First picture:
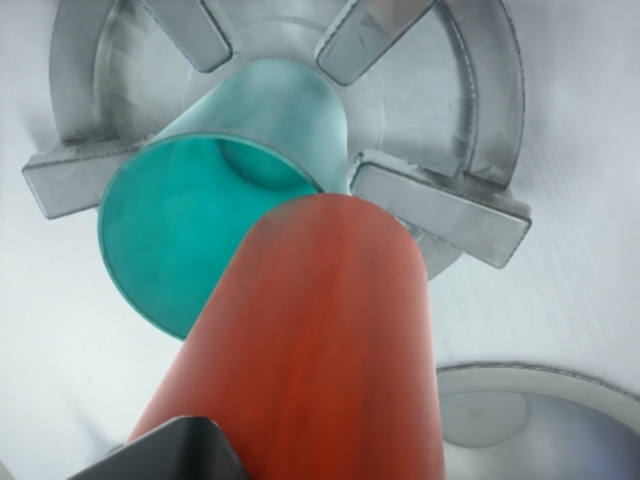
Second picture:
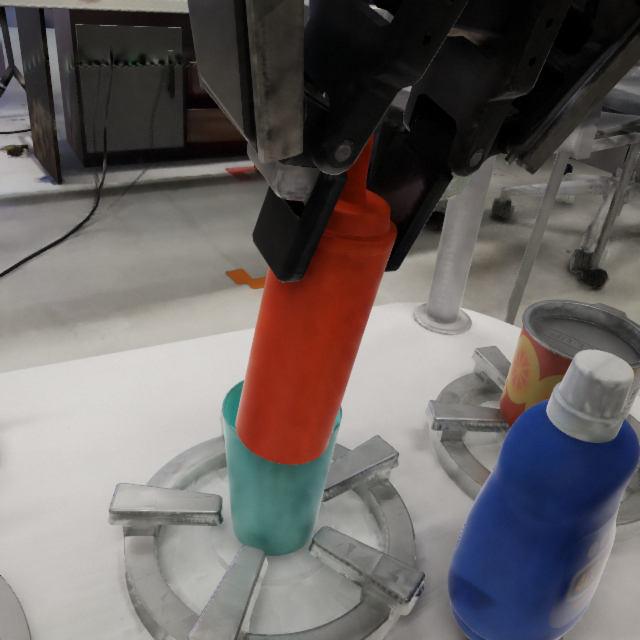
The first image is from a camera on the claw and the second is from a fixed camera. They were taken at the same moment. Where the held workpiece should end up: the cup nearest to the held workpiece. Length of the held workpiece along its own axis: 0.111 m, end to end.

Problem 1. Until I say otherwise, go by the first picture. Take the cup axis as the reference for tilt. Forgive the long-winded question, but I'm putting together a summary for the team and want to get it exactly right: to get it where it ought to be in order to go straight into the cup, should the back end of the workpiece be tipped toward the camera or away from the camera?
Away
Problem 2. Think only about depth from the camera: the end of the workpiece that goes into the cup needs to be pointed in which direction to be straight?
Toward the camera
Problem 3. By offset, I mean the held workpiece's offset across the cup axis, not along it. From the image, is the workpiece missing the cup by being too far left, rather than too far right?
No
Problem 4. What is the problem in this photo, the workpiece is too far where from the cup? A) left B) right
B
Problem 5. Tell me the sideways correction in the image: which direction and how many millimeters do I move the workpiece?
Left, 20.7 mm
